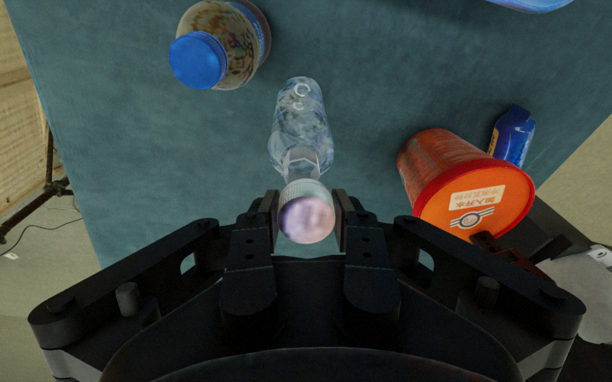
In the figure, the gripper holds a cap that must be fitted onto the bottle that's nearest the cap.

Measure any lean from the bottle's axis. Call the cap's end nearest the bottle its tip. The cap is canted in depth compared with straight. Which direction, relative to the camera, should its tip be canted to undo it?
Toward the camera
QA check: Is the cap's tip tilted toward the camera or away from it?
The tip is tilted 10° away from the camera.
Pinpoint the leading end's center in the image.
[305, 202]
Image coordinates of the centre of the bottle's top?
[301, 174]
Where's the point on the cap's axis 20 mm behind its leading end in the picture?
[306, 221]
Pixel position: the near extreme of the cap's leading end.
[305, 178]
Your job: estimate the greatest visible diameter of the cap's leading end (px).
54 px
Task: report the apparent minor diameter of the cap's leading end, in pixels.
46 px
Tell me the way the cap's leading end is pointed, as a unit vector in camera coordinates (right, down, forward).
[-0.01, -0.46, 0.89]
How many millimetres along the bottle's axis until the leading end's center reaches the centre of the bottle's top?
30.8 mm
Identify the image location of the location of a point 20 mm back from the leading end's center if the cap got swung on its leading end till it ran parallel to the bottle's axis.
[306, 226]
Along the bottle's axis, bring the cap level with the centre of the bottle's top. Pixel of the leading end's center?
[304, 174]
